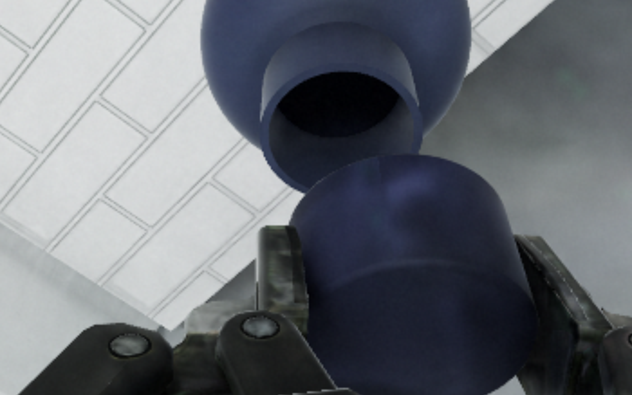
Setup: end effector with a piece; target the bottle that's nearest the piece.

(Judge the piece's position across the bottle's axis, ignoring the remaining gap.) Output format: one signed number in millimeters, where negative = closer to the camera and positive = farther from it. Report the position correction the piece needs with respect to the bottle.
-5

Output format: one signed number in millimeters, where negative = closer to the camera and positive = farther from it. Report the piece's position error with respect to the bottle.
5

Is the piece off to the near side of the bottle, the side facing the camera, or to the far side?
far

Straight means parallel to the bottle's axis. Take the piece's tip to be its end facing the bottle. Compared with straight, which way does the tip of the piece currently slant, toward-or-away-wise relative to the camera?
Toward the camera

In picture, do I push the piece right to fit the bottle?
No
